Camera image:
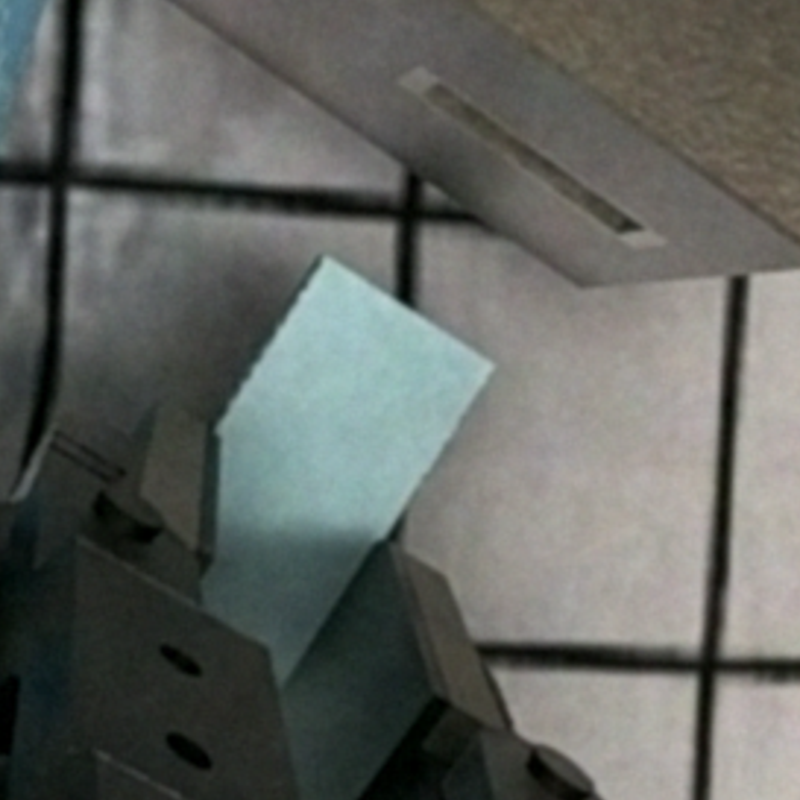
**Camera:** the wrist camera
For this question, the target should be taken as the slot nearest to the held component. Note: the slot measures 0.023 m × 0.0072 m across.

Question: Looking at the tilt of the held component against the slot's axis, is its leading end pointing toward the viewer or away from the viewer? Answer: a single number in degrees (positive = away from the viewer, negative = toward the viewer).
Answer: -6
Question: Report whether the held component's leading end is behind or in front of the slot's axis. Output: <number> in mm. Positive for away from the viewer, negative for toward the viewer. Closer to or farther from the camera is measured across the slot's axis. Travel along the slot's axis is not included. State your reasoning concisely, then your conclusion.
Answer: Leading end at [407, 309], slot at [531, 160]
Gap along the axis ≈ 16.6 mm
Pushed straight in, it lands at [503, 161]
Its miss has a component of 15.4 px away from the viewer
Scale that way ≈ 2.9 px/mm
Offset = 15.4 / 2.9 = 5.3 mm
So: 5.3
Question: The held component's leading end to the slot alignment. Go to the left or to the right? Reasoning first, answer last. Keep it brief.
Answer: Leading end at [407, 309], slot at [531, 160]
Gap along the axis ≈ 16.6 mm
Pushed straight in, it lands at [503, 161]
Its miss has a component of 23.4 px to the left
Scale that way ≈ 10.91 px/mm
Offset = 23.4 / 10.91 = 2.1 mm
So: right
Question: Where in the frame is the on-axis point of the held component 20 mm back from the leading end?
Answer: [292, 491]
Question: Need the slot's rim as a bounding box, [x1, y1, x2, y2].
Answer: [417, 82, 647, 234]
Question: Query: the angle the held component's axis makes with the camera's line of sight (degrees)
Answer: 87
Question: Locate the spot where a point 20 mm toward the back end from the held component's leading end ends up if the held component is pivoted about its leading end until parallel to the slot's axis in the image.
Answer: [291, 491]
